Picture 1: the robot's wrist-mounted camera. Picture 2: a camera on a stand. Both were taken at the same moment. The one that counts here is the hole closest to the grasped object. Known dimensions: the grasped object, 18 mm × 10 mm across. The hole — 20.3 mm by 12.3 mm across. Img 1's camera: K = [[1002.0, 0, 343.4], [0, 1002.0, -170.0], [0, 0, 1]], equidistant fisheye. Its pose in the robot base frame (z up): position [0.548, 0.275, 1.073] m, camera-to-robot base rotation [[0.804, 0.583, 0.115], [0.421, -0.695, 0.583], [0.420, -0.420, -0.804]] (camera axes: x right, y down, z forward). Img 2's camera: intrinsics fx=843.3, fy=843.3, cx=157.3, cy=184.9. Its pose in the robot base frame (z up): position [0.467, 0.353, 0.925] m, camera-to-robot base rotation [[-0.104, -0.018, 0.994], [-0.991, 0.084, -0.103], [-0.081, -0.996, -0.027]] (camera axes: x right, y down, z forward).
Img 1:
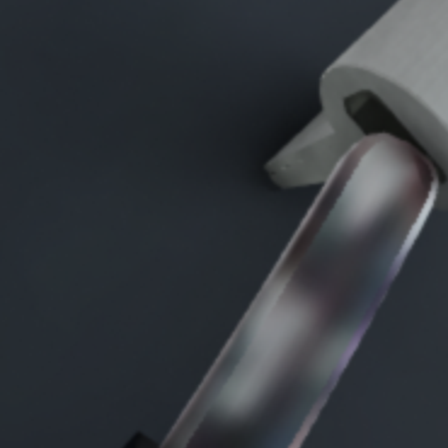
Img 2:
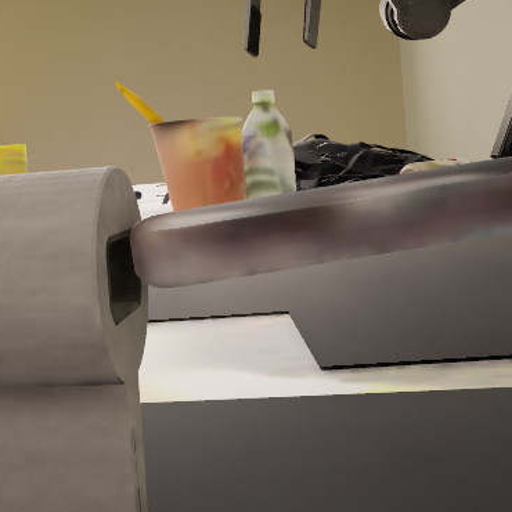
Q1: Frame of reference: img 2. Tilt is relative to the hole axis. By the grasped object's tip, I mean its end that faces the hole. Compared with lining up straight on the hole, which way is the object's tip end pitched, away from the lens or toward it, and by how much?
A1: Toward the lens, 11°
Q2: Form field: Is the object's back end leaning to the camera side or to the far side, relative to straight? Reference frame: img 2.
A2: The back end leans 11° to the far side.
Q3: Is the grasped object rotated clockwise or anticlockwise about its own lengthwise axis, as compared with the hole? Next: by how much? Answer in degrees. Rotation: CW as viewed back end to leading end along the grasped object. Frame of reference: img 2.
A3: anticlockwise, 9°
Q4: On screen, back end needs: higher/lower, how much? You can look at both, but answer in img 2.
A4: Lower, 6°
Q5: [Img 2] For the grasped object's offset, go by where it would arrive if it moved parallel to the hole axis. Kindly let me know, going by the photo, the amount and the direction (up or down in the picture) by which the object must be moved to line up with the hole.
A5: Down, 3.3 mm
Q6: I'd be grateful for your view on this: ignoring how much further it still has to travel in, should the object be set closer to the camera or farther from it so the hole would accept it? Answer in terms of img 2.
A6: closer
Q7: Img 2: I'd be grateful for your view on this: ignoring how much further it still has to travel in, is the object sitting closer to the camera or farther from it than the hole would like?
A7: farther
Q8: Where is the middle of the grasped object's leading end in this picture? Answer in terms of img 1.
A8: [404, 149]
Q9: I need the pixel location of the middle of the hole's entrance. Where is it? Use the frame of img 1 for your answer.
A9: [393, 140]
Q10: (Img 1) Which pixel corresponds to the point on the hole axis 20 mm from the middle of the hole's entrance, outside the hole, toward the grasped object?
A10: [324, 212]
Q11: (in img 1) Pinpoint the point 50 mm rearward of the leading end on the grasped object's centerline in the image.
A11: [271, 379]
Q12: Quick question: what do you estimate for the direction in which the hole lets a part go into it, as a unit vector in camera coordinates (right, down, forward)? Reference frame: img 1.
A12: [0.64, -0.49, 0.59]
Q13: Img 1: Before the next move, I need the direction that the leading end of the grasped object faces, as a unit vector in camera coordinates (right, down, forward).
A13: [0.46, -0.60, 0.65]
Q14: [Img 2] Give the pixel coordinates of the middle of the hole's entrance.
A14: [125, 273]
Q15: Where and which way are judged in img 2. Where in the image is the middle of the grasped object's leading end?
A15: [132, 254]
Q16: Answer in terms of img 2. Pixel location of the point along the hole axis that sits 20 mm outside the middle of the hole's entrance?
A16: [242, 267]
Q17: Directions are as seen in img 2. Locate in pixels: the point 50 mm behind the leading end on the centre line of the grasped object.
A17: [416, 207]
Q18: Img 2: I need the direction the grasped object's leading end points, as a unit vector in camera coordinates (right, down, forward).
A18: [-0.99, 0.16, -0.01]
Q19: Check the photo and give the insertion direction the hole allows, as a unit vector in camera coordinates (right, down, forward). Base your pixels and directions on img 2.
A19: [-0.98, 0.07, 0.19]
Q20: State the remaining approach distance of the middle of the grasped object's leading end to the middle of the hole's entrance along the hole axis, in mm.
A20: 1.0 mm
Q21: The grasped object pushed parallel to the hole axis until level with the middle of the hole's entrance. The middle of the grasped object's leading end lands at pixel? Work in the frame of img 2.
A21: [126, 254]
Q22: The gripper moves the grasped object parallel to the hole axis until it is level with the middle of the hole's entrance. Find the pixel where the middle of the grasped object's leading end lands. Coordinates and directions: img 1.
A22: [407, 146]
